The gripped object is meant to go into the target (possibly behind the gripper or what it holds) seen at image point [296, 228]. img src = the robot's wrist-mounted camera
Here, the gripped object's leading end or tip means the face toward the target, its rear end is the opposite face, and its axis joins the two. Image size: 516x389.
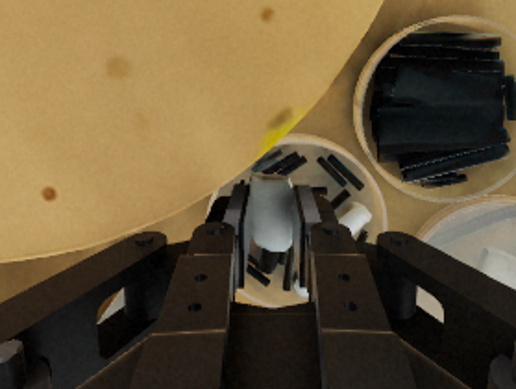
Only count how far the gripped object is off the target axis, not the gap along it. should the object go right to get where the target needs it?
yes

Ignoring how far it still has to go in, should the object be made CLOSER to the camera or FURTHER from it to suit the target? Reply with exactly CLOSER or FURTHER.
FURTHER
